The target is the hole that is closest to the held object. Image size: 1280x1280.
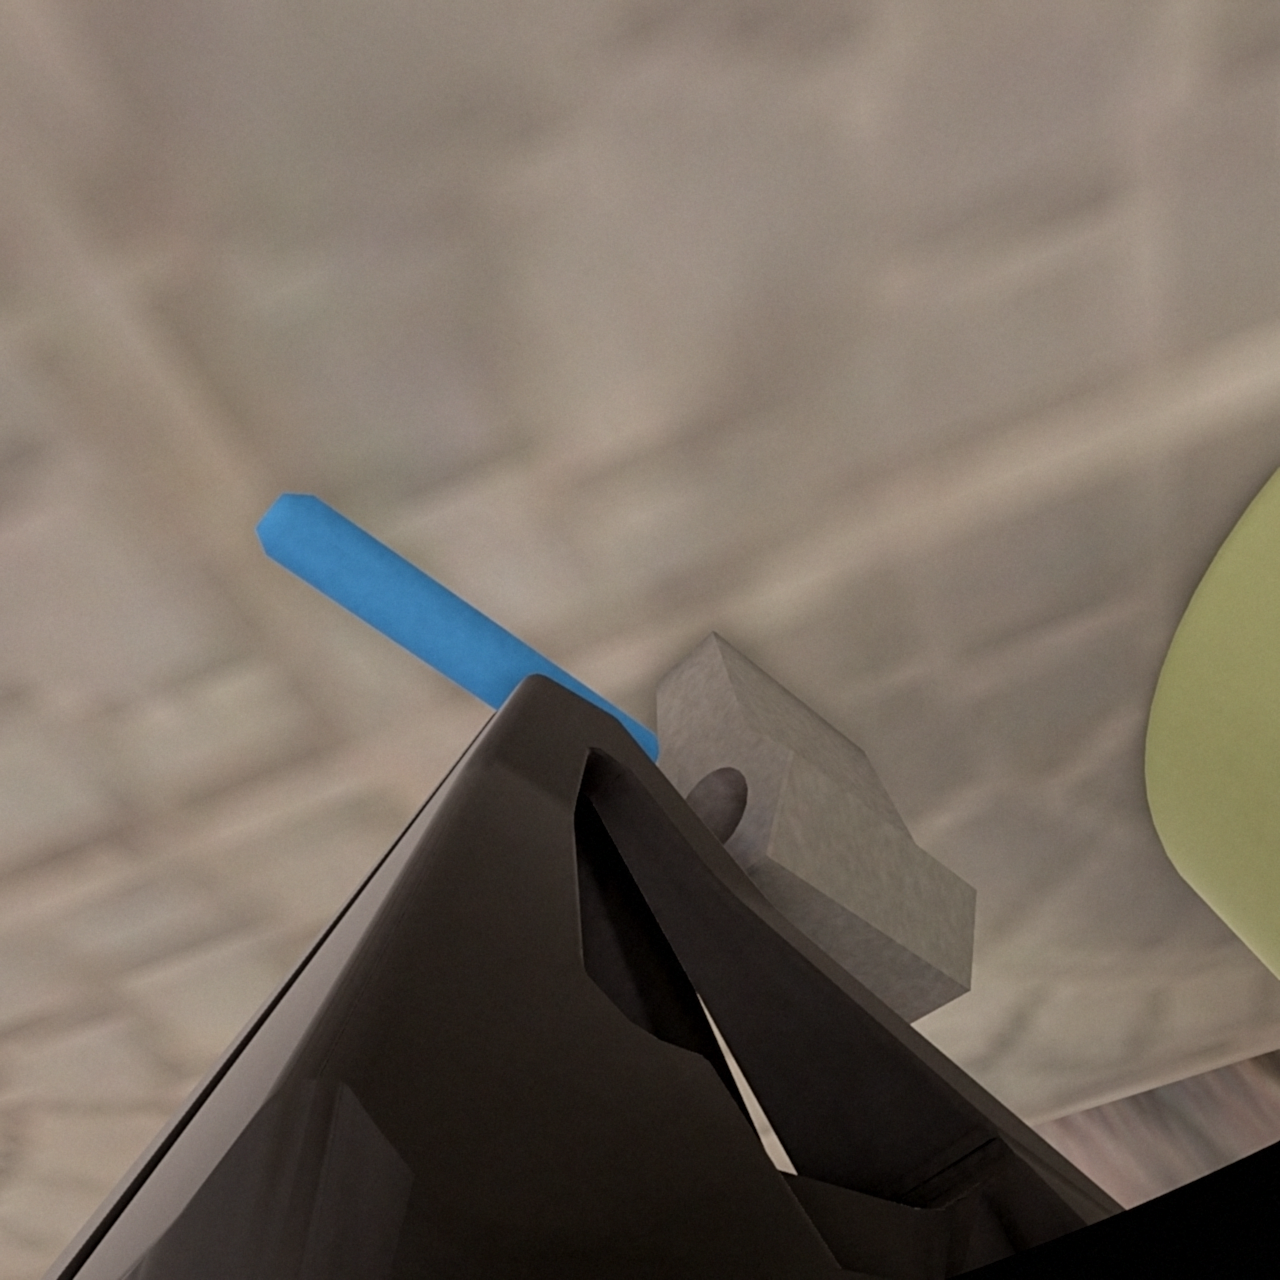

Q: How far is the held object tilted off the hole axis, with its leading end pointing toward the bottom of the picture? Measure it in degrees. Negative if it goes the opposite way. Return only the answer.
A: 1

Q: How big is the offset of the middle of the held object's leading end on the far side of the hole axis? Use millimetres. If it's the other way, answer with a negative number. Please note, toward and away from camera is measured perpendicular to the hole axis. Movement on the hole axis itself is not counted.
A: 8.4

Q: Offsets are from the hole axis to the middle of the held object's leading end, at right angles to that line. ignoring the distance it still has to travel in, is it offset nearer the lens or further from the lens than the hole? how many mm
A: further from the lens, 8.4 mm

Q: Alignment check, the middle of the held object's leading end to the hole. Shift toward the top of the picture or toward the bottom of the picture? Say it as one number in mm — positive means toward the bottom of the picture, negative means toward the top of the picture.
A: 0.0

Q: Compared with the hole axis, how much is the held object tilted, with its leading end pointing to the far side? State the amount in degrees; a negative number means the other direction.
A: 0

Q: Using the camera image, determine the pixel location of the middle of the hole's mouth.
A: (709, 812)

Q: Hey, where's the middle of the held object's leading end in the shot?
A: (638, 764)

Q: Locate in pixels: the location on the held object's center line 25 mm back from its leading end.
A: (495, 666)

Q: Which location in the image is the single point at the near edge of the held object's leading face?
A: (653, 774)

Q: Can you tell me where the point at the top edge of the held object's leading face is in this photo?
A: (658, 736)

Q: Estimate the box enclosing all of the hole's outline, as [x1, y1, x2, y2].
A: [674, 767, 747, 859]

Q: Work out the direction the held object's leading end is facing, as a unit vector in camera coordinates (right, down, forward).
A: [0.73, 0.56, 0.39]

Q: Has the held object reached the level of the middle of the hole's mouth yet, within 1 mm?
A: No

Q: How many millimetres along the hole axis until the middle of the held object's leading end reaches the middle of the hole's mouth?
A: 8.4 mm

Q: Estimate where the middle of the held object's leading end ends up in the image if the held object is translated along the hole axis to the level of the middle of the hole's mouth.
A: (681, 793)
